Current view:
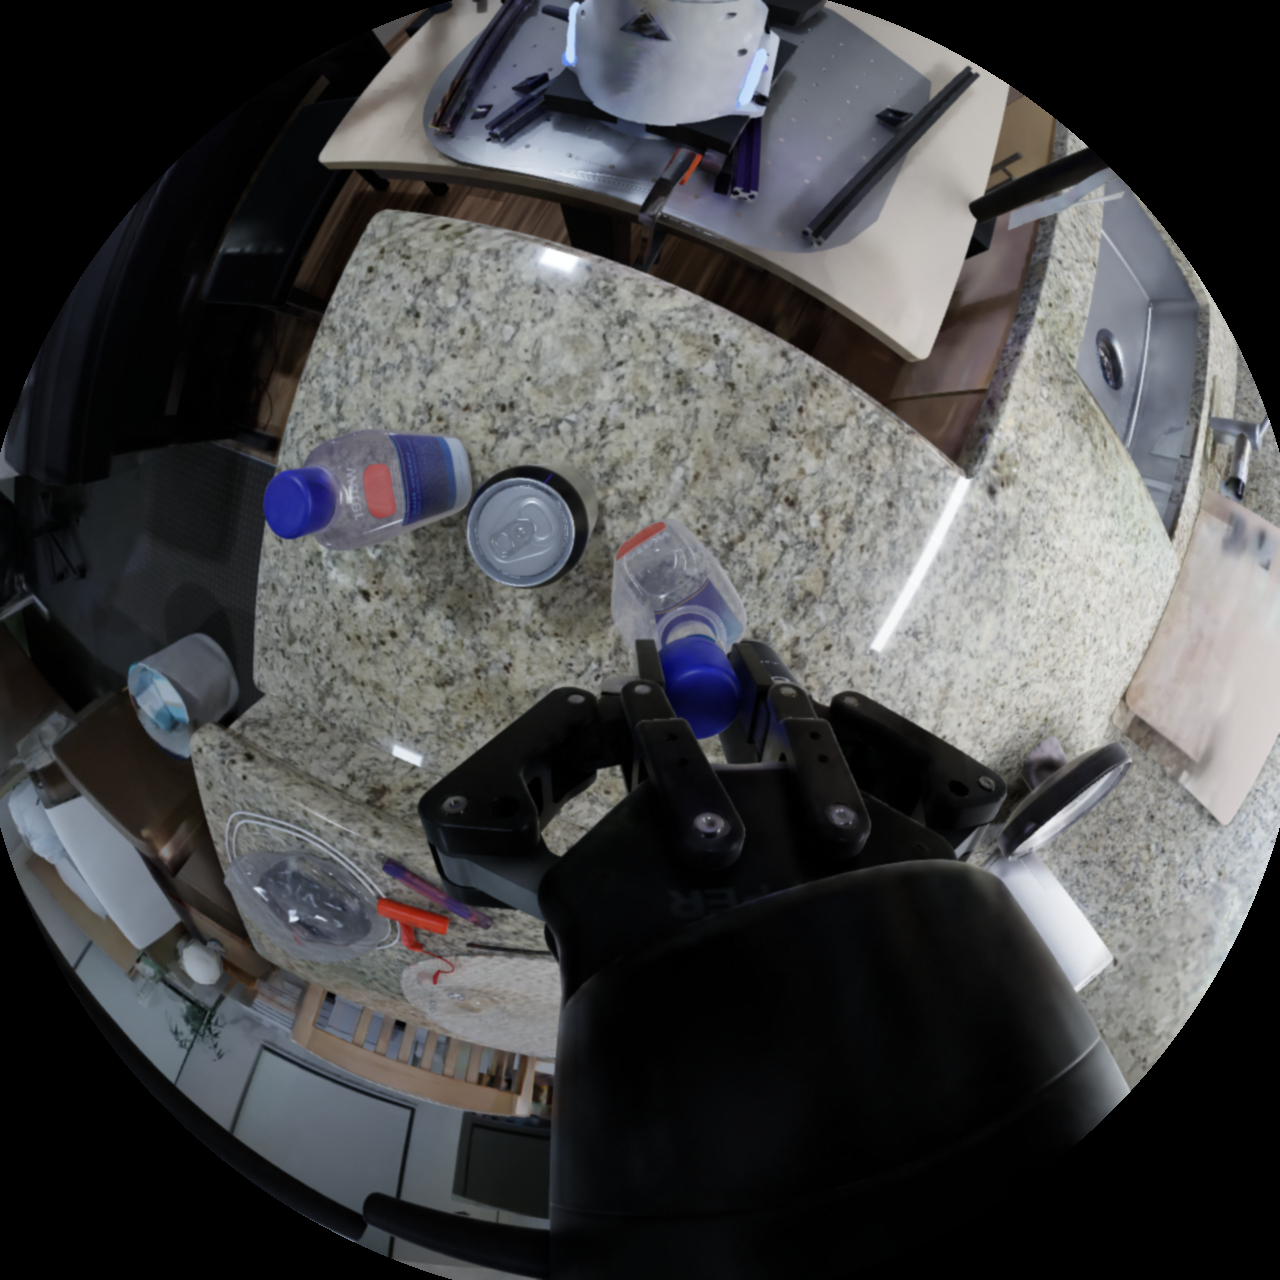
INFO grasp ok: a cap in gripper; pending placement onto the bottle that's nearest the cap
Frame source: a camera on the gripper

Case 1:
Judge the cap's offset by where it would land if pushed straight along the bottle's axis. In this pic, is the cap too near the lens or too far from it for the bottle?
Too near

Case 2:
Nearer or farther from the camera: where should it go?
farther

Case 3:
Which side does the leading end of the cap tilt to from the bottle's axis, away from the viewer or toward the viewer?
Toward

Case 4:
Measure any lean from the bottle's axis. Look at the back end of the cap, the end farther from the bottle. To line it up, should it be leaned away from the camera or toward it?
Toward it

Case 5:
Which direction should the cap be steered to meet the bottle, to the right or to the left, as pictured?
It should be steered to the right.

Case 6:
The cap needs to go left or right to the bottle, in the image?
Right

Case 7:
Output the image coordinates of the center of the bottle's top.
(696, 659)

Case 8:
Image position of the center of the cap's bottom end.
(689, 673)

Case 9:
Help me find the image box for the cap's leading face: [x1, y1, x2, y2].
[648, 636, 729, 707]

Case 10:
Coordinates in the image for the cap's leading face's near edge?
(677, 638)

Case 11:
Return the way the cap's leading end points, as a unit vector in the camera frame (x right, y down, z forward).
[-0.06, -0.41, 0.91]

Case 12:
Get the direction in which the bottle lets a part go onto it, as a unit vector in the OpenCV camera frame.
[-0.04, -0.38, 0.92]

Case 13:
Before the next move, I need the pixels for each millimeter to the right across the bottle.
2.5

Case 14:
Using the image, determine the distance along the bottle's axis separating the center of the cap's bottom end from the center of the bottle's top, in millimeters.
13 mm

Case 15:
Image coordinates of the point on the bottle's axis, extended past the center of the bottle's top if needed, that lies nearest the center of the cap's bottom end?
(701, 674)

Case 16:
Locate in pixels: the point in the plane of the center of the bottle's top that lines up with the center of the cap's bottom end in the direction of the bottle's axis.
(685, 658)

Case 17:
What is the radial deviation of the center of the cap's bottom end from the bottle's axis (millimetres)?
5 mm
